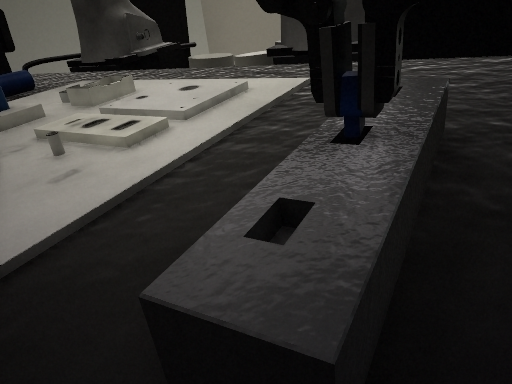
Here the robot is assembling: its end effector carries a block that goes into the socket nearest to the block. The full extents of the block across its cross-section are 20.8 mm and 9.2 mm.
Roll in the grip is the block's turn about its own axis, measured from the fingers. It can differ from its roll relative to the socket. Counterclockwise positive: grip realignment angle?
-7°

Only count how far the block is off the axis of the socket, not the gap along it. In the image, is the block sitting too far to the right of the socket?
Yes

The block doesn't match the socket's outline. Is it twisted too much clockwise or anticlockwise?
anticlockwise

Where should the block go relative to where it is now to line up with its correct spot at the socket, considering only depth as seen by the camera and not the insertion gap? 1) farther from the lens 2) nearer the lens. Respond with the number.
2
